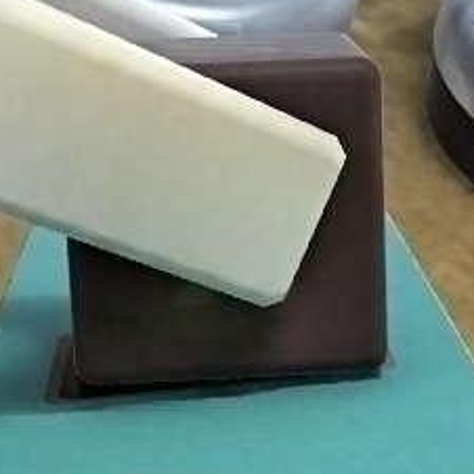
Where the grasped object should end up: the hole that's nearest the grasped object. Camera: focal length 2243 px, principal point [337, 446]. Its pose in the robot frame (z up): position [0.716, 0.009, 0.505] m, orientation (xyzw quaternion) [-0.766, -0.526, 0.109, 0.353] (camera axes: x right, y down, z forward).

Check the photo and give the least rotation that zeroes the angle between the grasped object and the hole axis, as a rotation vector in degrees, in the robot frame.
[2, -2, 2]

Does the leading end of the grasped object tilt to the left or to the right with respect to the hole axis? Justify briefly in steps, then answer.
Leading end at [228, 348]
30 mm back along its center line: [215, 65]
If it were straight, that would be at [198, 66]
The difference has a component of 17.2 px to the right
At about 9.65 px/mm, that's 17.2 / 9.65 = 1.8 mm
Its back end leans asin(1.8 / 30) = 3° that way, so its leading end points to the left
Answer: left

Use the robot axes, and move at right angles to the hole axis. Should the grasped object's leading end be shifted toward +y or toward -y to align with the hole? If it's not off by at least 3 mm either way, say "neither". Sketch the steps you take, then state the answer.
Move to the right ≈ -1.1 mm, along [0.32, 0.92, 0.24]
Move away from the viewer ≈ 6.9 mm, along [-0.73, 0.40, -0.55]
y: -1.1 × 0.92 + 6.9 × 0.4 = 1.7 mm
Answer: neither

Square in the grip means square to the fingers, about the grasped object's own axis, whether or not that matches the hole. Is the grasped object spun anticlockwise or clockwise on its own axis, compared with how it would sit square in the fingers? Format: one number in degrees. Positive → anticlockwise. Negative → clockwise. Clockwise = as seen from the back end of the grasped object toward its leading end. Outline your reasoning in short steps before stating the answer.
Across its leading end, its midline runs from [80, 355] to [373, 341]
Square in the fingers, that would run from [81, 352] to [374, 343]
So it's rolled about 5° anticlockwise
Answer: 5

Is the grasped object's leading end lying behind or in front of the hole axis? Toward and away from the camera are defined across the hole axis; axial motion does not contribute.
in front

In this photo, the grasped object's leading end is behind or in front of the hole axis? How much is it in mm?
6.9 mm in front

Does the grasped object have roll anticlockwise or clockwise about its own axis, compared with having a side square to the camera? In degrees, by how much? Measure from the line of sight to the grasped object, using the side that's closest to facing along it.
2° anticlockwise

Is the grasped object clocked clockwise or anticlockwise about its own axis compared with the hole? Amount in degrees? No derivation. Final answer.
1° anticlockwise

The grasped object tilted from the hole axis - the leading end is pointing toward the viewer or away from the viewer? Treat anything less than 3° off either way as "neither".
neither
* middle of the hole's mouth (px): [217, 350]
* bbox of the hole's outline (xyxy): [57, 305, 382, 401]
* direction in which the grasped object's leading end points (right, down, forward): [0.03, 0.96, 0.27]
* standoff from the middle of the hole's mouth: 1.6 mm
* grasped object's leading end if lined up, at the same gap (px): [216, 336]
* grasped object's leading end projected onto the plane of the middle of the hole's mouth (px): [229, 362]
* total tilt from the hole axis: 3°
